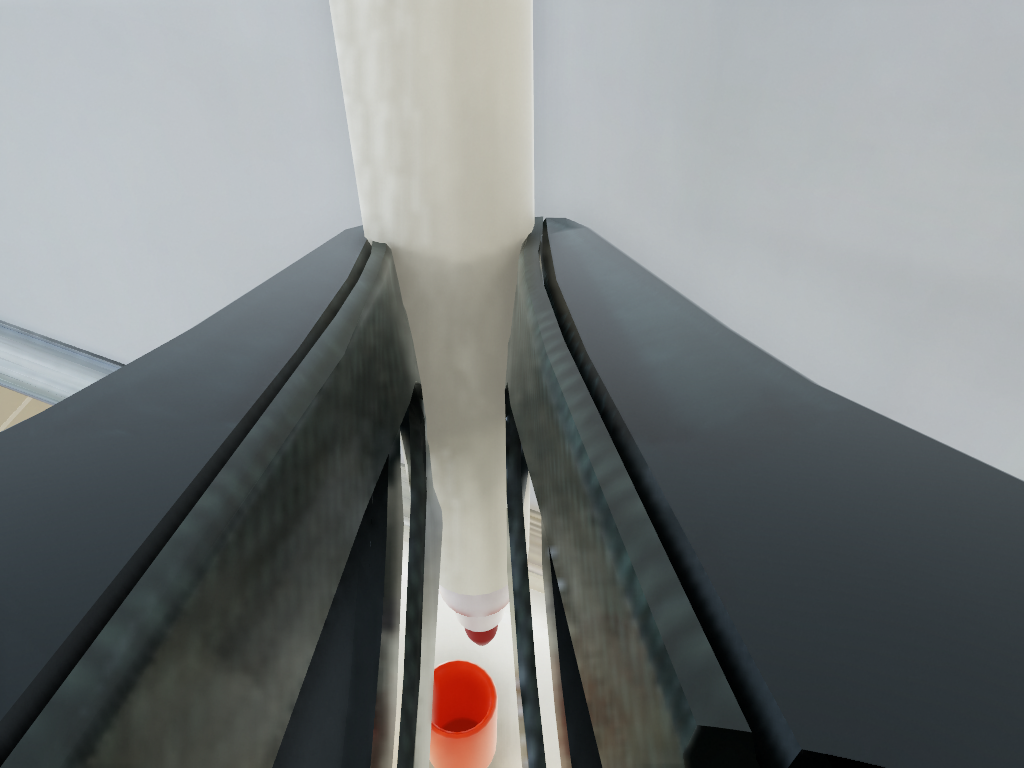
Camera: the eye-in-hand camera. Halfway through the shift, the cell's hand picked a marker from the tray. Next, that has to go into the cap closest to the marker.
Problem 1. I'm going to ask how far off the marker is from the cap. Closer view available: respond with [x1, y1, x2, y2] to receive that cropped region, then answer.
[260, 398, 630, 768]
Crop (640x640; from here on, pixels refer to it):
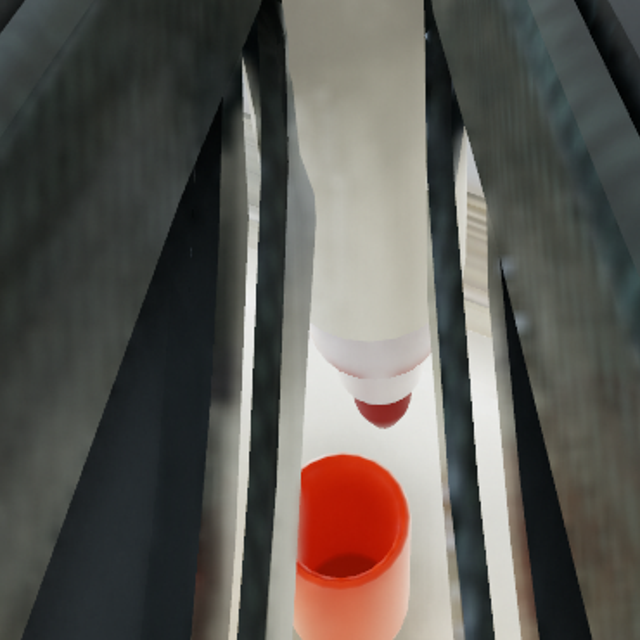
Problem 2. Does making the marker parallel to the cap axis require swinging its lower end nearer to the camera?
No
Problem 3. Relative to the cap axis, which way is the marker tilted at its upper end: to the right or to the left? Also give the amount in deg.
0°
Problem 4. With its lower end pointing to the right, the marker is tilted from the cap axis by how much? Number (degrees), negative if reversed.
0
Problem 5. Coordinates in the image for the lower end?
[384, 418]
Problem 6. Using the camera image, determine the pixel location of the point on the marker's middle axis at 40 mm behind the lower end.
[355, 44]
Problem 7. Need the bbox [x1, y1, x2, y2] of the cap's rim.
[283, 461, 399, 576]
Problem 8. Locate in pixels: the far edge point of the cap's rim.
[336, 461]
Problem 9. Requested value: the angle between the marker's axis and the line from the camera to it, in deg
26°
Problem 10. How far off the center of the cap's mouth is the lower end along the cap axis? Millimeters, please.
20.7 mm
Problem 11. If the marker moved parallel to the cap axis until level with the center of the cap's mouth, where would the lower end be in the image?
[390, 518]
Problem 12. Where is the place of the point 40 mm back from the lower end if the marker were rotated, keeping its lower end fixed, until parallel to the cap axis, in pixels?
[367, 101]
